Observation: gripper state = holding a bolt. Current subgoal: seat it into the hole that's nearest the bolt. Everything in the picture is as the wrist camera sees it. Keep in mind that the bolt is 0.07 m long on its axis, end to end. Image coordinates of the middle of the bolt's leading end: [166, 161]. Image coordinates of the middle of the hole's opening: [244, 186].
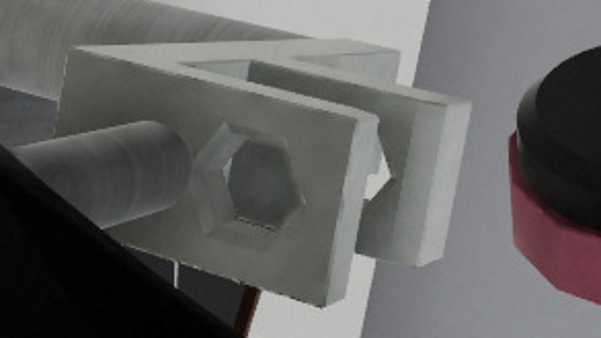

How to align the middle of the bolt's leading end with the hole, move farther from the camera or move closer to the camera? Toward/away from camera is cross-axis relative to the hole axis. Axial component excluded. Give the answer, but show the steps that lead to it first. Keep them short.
Leading end at [166, 161], hole at [244, 186]
Gap along the axis ≈ 10.4 mm
Pushed straight in, it lands at [217, 152]
Its miss has a component of 19.2 px farther from the camera
Scale that way ≈ 9.42 px/mm
Offset = 19.2 / 9.42 = 2.0 mm
Final answer: Closer

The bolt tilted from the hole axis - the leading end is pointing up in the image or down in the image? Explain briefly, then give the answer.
Leading end at [166, 161]
10 mm back along its center line: [108, 176]
If it were straight, that would be at [110, 171]
The difference has a component of 4.8 px down in the image
At about 11.95 px/mm, that's 4.8 / 11.95 = 0.4 mm
Its back end leans asin(0.4 / 10) = 2° that way, so its leading end points up in the image
Final answer: Up

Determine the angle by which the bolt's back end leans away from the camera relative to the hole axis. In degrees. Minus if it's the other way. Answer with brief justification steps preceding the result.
Leading end at [166, 161]
10 mm back along its center line: [108, 176]
If it were straight, that would be at [110, 171]
The difference has a component of 3.1 px farther from the camera
At about 10.21 px/mm, that's 3.1 / 10.21 = 0.3 mm
Its back end leans asin(0.3 / 10) = 2° that way, so its leading end points closer to the camera
Final answer: 2

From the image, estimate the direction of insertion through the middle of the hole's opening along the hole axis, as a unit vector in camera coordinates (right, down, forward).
[0.50, 0.03, 0.87]

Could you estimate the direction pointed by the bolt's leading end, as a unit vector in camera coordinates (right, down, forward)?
[0.51, -0.02, 0.86]
